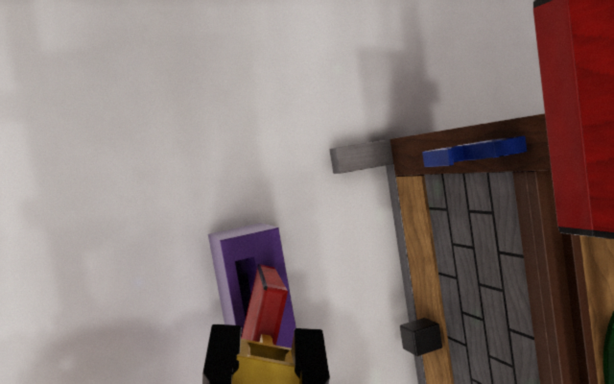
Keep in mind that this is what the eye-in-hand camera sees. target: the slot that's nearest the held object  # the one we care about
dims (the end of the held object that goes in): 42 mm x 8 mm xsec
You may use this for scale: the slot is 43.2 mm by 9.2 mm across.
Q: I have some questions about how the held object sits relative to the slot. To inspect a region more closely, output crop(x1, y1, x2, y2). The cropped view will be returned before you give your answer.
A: crop(200, 94, 490, 384)
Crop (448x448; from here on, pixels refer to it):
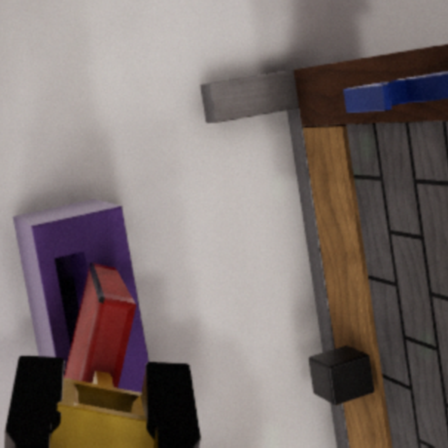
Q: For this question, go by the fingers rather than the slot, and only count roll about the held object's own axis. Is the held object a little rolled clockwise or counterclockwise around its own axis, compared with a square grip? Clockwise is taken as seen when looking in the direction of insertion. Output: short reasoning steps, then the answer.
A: Across its leading end, its midline runs from (73, 332) to (100, 337)
Square in the fingers, that would run from (73, 334) to (100, 335)
So it's rolled about 8° clockwise
=> clockwise
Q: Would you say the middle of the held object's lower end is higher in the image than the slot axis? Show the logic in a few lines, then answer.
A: Leading end at (87, 335), slot at (82, 325)
Gap along the axis ≈ 3.4 mm
Pushed straight in, it lands at (84, 332)
Its miss has a component of 7.3 px down in the image
Scale that way ≈ 3.35 px/mm
Offset = 7.3 / 3.35 = 2.2 mm
=> no
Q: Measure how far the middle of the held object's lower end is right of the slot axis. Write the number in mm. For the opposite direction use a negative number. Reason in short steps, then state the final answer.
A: Leading end at (87, 335), slot at (82, 325)
Gap along the axis ≈ 3.4 mm
Pushed straight in, it lands at (84, 332)
Its miss has a component of 2.2 px right
Scale that way ≈ 3.27 px/mm
Offset = 2.2 / 3.27 = 0.7 mm
=> 0.7
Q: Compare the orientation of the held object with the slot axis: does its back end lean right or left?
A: left
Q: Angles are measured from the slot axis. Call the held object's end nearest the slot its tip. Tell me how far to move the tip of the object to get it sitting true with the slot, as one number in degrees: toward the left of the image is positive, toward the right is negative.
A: 13°
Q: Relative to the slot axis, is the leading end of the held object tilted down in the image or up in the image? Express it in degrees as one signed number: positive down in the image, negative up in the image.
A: 2
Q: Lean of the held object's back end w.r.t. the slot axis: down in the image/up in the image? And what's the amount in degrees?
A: 2° up
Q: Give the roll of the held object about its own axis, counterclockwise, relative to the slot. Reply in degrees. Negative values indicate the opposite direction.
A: -24
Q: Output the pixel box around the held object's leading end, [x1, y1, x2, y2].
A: [57, 262, 116, 408]
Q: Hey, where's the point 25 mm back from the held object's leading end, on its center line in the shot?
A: (90, 354)
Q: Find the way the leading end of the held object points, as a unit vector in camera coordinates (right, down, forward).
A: [-0.13, 0.03, 0.99]
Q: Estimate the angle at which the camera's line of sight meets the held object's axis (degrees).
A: 11
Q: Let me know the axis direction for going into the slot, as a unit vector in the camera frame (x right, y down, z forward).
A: [-0.35, -0.01, 0.94]
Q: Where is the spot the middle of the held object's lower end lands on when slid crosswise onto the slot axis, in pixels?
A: (85, 327)
